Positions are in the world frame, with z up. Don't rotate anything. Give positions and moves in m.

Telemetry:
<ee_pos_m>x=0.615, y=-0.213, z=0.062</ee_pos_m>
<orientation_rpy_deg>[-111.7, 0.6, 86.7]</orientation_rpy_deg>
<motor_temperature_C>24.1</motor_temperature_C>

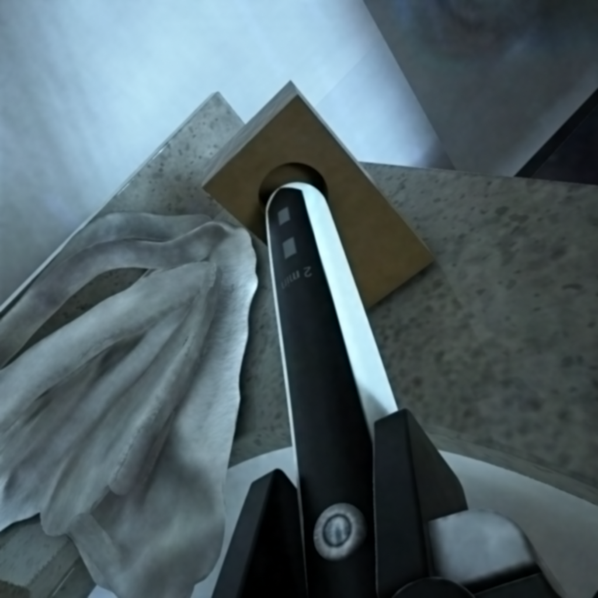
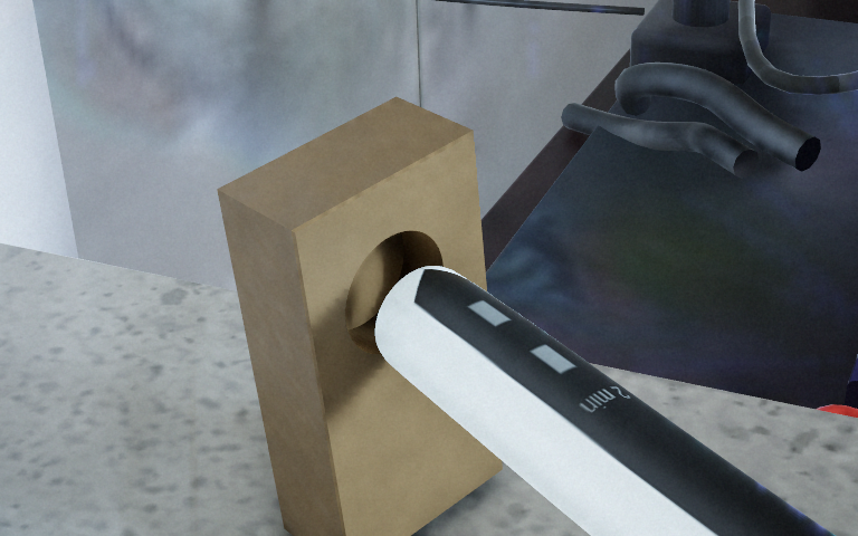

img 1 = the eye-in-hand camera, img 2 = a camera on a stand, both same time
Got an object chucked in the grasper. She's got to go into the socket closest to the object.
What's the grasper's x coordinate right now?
0.615
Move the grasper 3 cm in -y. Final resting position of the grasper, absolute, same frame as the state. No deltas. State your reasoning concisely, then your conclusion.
Now at x=0.615, y=-0.213, z=0.062
Move by x=0.000, y=-0.030, z=0.000
x: 0.615 + 0.000 = 0.615
y: -0.213 - 0.030 = -0.243
z: 0.062 + 0.000 = 0.062
Answer: x=0.615, y=-0.243, z=0.062
